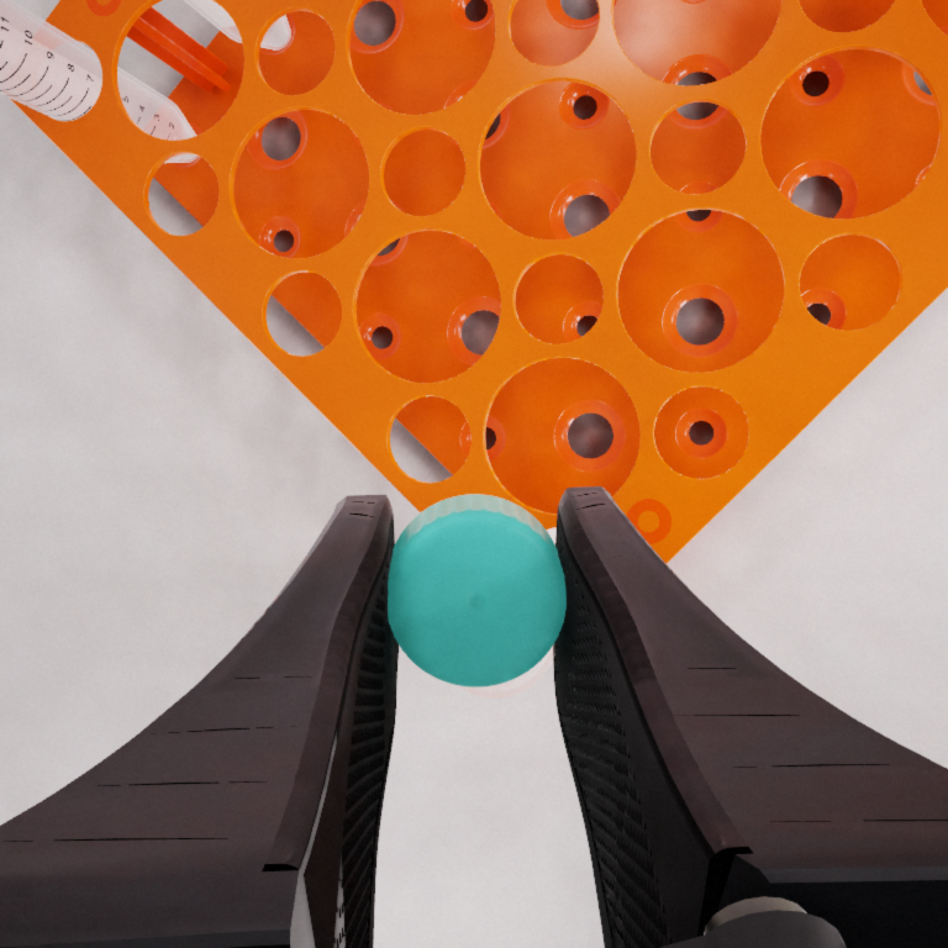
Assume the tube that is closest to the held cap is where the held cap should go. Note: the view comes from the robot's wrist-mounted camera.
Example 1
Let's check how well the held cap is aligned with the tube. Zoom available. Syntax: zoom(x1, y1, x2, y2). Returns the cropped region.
zoom(320, 360, 700, 740)
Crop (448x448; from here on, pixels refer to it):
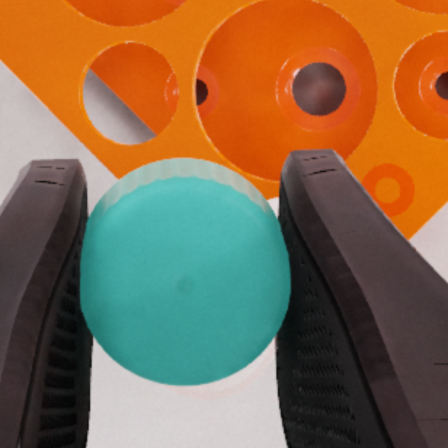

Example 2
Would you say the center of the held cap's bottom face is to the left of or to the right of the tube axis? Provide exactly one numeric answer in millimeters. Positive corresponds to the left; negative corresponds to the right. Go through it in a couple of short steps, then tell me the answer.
Leading end at (182, 260), tube at (202, 322)
Gap along the axis ≈ 6.1 mm
Pushed straight on, it lands at (195, 251)
Its miss has a component of 6.9 px to the left
Scale that way ≈ 9.03 px/mm
Offset = 6.9 / 9.03 = 0.8 mm
=> 0.8

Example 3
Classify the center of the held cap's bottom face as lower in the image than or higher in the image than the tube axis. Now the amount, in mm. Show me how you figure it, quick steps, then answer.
Leading end at (182, 260), tube at (202, 322)
Gap along the axis ≈ 6.1 mm
Pushed straight on, it lands at (195, 251)
Its miss has a component of 70.3 px toward the top of the picture
Scale that way ≈ 9.21 px/mm
Offset = 70.3 / 9.21 = 7.6 mm
=> 7.6 mm higher

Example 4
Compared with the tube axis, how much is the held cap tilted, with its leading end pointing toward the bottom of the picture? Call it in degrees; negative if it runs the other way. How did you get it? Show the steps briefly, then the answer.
Leading end at (182, 260)
10 mm back along its center line: (184, 283)
If it were straight, that would be at (158, 275)
The difference has a component of 7.3 px toward the bottom of the picture
At about 10.57 px/mm, that's 7.3 / 10.57 = 0.7 mm
Its tail end leans asin(0.7 / 10) = 4° that way, so its leading end points toward the top of the picture
=> -4

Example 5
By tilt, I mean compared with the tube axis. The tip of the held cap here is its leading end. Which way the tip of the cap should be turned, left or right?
It should be turned to the right.

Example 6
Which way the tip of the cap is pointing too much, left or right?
It points too much to the left.
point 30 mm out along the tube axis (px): (125, 395)
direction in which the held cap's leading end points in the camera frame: [-0.02, -0.11, 0.99]
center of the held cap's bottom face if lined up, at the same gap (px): (190, 334)
